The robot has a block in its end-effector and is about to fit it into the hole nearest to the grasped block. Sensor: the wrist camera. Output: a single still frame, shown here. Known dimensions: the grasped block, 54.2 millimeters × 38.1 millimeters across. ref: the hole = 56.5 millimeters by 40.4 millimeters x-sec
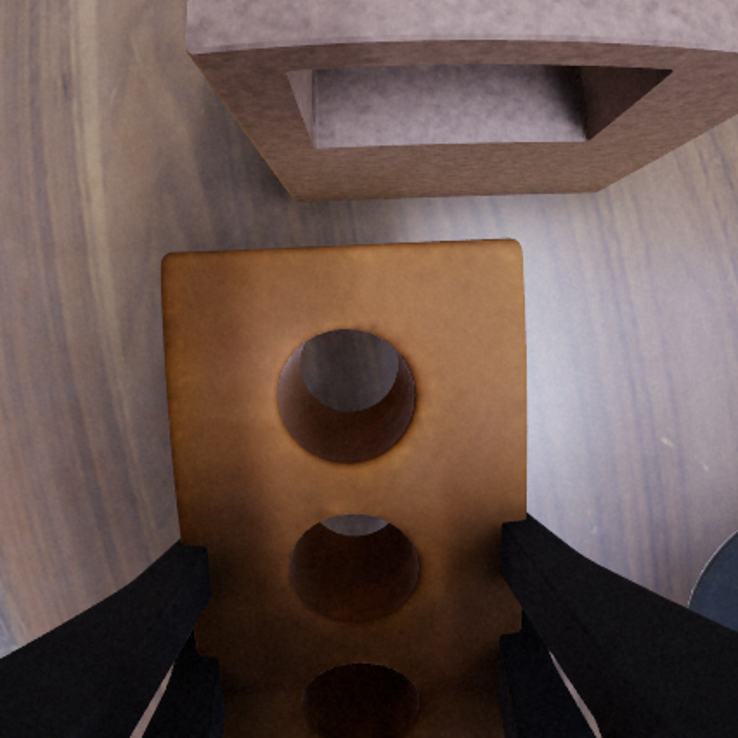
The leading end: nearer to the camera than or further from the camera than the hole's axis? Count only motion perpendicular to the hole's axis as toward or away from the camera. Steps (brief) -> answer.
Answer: Leading end at [342, 251], hole at [470, 111]
Gap along the axis ≈ 21.8 mm
Pushed straight in, it lands at [338, 131]
Its miss has a component of 13.6 px further from the camera
Scale that way ≈ 1.74 px/mm
Offset = 13.6 / 1.74 = 7.8 mm
Answer: further
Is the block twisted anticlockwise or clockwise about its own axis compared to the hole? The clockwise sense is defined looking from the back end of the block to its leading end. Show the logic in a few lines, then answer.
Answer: Across its leading end, its midline runs from [192, 257] to [494, 244]
Matched to the hole, that would run from [193, 257] to [495, 244]
So it's rolled about 2° clockwise
Answer: clockwise
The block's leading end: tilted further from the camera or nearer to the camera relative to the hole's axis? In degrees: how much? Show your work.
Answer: If it were straight, the block would be seen about 84° from end-on
It's seen about 87° from end-on
Its back end leans 87 - 84 = 3° further from the camera, so its leading end points nearer to the camera
Answer: 3° nearer
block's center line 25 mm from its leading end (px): [348, 393]
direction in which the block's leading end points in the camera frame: [-0.04, -1.00, 0.07]
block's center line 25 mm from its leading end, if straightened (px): [347, 394]
